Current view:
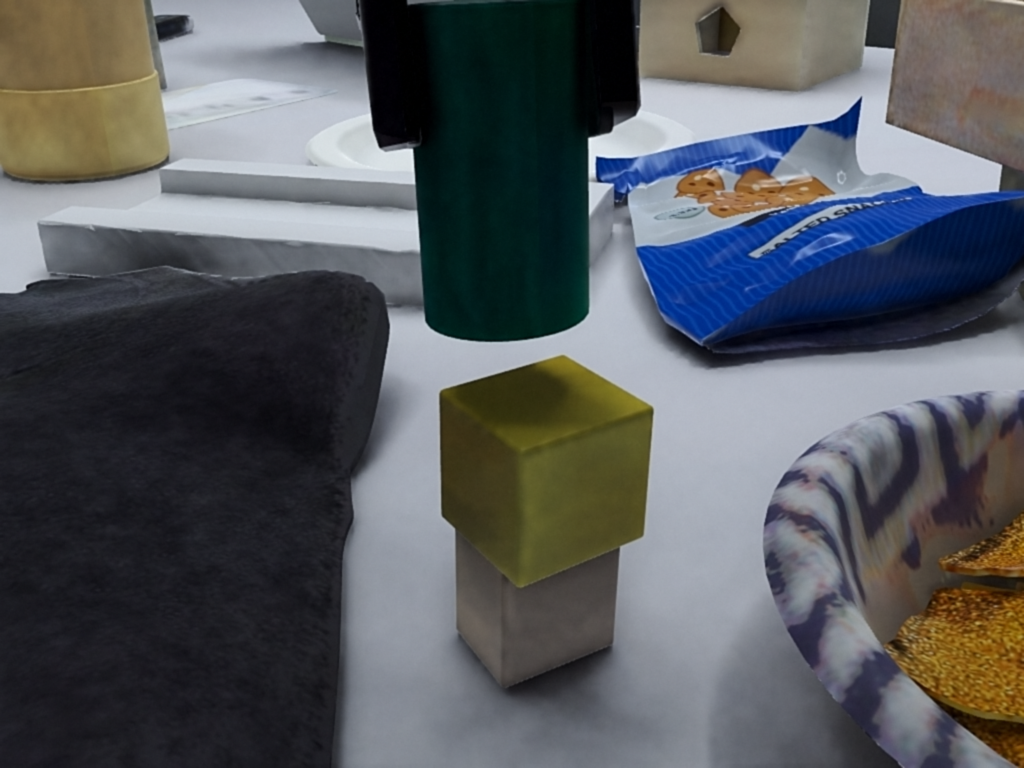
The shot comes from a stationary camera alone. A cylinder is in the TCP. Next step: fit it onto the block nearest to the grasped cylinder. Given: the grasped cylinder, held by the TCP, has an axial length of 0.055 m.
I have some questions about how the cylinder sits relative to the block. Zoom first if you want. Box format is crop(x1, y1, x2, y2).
crop(250, 0, 850, 600)
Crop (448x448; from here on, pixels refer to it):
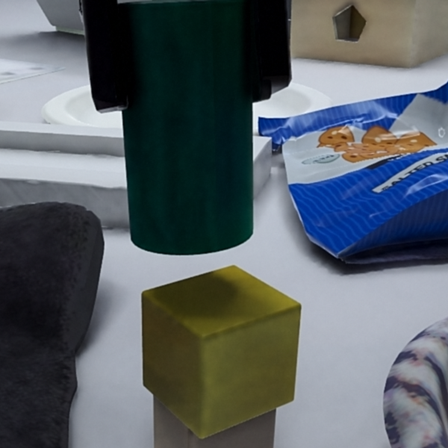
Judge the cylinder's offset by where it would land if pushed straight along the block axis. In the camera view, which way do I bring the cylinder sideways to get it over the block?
To the right
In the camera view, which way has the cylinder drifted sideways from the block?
To the left
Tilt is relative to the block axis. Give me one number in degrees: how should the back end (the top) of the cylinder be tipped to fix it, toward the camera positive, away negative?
+4°
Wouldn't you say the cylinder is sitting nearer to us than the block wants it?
No
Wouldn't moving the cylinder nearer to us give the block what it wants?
Yes
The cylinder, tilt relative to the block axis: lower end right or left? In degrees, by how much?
Right, 2°
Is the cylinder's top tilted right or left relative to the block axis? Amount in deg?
Left, 2°
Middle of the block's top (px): (220, 296)
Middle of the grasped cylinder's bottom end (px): (192, 236)
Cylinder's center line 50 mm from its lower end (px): (180, 24)
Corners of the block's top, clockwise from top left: (139, 289), (235, 263), (304, 304), (201, 337)
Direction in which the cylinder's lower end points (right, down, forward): [0.05, 0.93, 0.37]
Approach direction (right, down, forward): [0.01, 0.90, 0.43]
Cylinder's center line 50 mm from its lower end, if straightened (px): (188, 25)
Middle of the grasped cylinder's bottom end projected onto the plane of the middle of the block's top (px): (193, 285)
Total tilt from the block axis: 5°
